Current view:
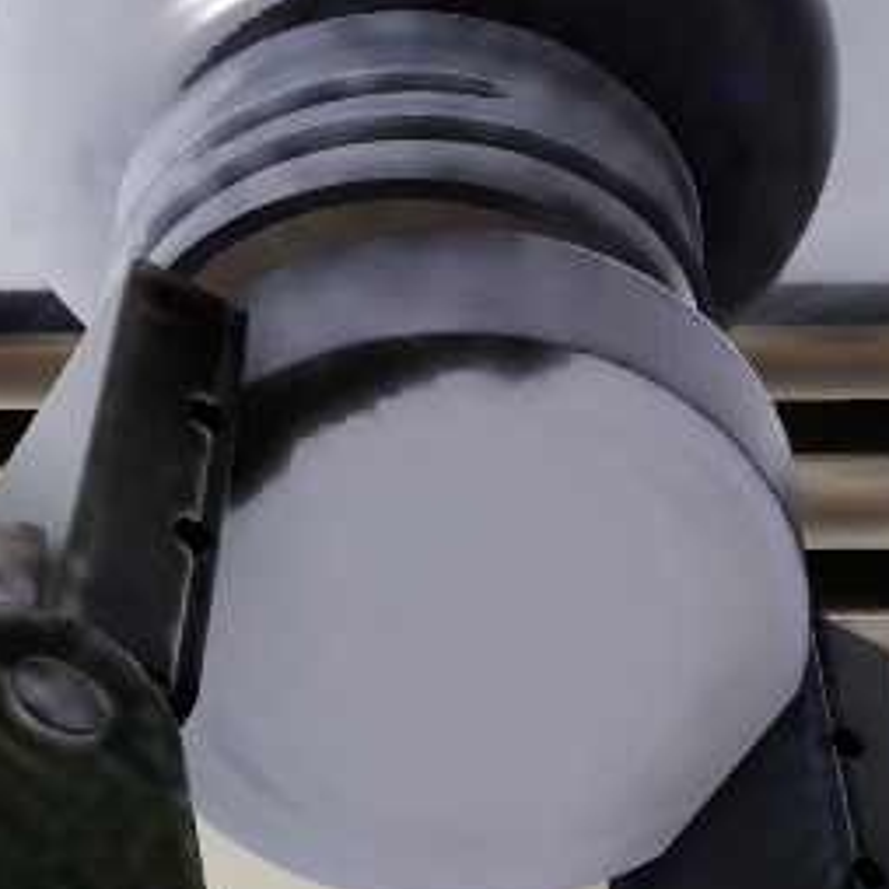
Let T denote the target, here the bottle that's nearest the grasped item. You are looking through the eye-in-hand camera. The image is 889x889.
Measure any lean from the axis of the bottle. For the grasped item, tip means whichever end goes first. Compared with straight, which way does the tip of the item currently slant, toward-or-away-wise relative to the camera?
Away from the camera
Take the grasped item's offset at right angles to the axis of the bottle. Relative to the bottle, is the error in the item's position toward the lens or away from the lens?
Away from the lens
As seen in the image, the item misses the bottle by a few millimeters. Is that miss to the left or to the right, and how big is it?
To the right, 2.9 mm
